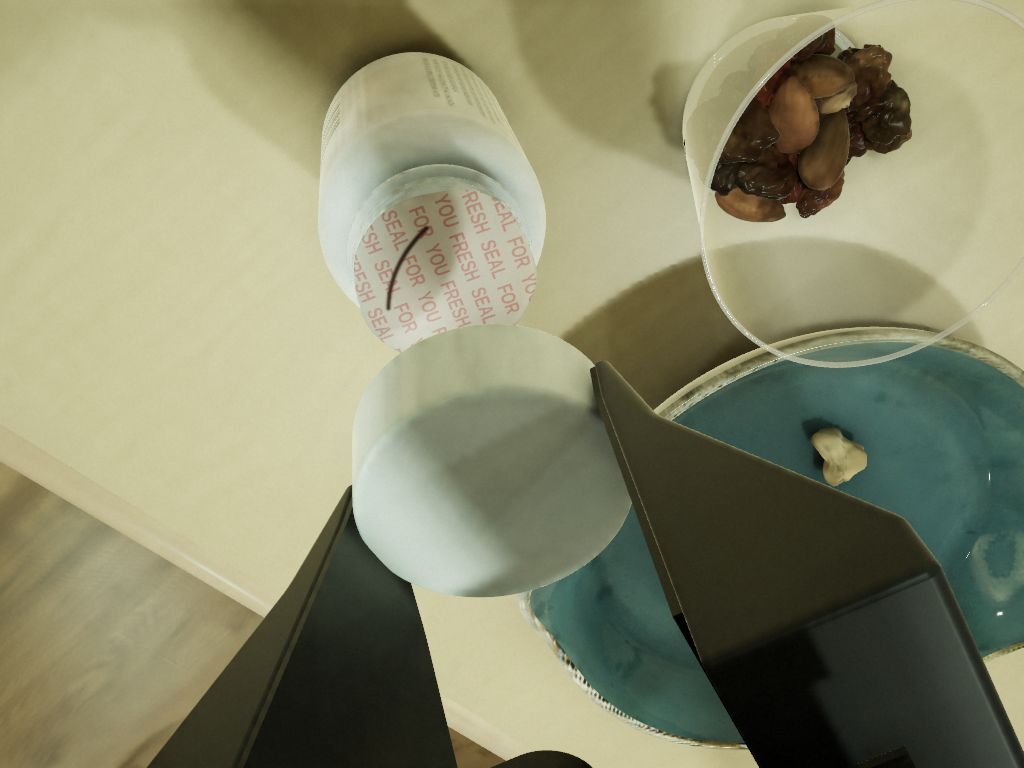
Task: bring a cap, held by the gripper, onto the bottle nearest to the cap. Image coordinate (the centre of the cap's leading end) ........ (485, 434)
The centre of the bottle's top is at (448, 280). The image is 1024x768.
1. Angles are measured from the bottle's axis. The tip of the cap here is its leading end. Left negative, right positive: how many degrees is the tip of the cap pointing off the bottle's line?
2°
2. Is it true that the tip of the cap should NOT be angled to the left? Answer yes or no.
no
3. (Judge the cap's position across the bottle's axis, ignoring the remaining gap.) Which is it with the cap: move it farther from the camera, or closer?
Move it closer to the camera, 9.9 mm.
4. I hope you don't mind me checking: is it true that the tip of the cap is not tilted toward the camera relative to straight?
No
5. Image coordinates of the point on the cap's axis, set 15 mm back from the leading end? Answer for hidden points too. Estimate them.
(495, 494)
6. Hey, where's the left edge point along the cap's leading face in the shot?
(356, 460)
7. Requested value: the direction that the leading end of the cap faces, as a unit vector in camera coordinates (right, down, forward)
[-0.12, -0.58, 0.80]
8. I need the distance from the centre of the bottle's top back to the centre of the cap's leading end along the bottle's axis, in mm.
40.3 mm
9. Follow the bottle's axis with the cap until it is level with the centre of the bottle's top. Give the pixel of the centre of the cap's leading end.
(459, 322)
